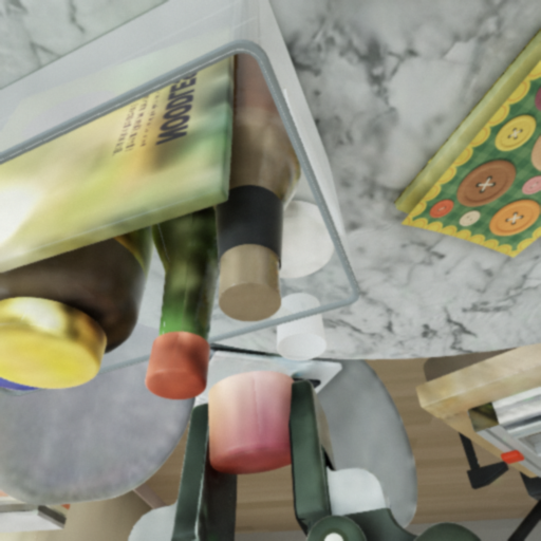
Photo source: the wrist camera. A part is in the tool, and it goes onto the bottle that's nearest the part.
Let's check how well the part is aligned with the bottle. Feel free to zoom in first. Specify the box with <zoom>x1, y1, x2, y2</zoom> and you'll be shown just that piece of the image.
<zoom>100, 170, 380, 450</zoom>
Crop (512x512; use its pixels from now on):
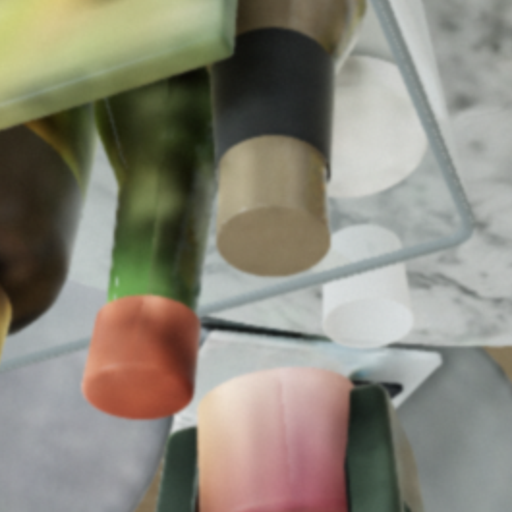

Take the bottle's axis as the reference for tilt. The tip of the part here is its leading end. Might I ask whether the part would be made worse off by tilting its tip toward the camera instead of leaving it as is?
Yes

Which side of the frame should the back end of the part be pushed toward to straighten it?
Left

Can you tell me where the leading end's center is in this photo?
(277, 402)

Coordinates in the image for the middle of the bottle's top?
(273, 243)

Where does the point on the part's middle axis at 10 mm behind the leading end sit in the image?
(284, 466)

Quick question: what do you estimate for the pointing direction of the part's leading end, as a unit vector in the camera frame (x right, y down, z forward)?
[-0.14, -0.78, 0.61]

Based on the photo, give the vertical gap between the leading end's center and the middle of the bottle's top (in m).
0.032

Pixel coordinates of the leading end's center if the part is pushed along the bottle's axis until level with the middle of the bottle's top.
(277, 242)
